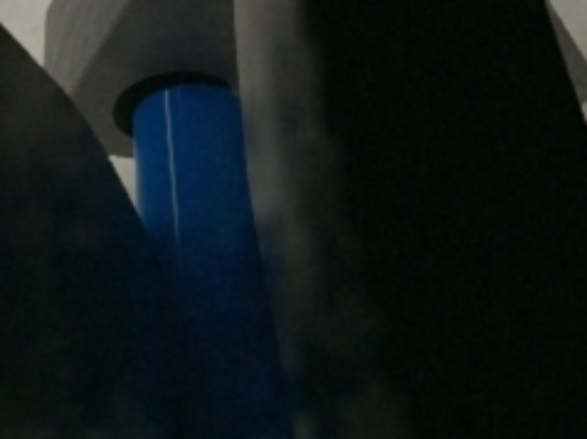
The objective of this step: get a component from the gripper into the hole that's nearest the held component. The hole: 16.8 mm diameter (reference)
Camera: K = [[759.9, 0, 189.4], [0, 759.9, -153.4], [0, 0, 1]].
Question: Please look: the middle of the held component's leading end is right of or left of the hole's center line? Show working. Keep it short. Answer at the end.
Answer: Leading end at (188, 112), hole at (175, 109)
Gap along the axis ≈ 2.4 mm
Pushed straight in, it lands at (186, 95)
Its miss has a component of 12.1 px right
Scale that way ≈ 7.61 px/mm
Offset = 12.1 / 7.61 = 1.6 mm
Final answer: right
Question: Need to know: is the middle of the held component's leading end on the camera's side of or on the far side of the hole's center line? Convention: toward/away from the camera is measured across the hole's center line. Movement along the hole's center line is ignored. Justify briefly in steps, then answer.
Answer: Leading end at (188, 112), hole at (175, 109)
Gap along the axis ≈ 2.4 mm
Pushed straight in, it lands at (186, 95)
Its miss has a component of 12.3 px towards the camera
Scale that way ≈ 4.38 px/mm
Offset = 12.3 / 4.38 = 2.8 mm
Final answer: camera's side
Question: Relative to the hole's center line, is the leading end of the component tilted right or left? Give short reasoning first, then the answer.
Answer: Leading end at (188, 112)
30 mm back along its center line: (212, 392)
If it were straight, that would be at (221, 386)
The difference has a component of 10.1 px left
At about 10.23 px/mm, that's 10.1 / 10.23 = 1.0 mm
Its rear end leans asin(1.0 / 30) = 2° that way, so its leading end points right
Final answer: right
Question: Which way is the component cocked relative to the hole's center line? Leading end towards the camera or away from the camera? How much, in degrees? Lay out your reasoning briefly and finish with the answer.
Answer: If it were straight, the component would be seen about 58° from end-on
It's seen about 61° from end-on
Its rear end leans 61 - 58 = 3° away from the camera, so its leading end points towards the camera
Final answer: 3° towards
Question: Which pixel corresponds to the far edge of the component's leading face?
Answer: (191, 139)
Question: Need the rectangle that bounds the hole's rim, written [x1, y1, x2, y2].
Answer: [112, 70, 238, 144]
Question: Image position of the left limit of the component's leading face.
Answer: (133, 117)
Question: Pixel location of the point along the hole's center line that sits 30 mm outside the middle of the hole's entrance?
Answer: (203, 369)
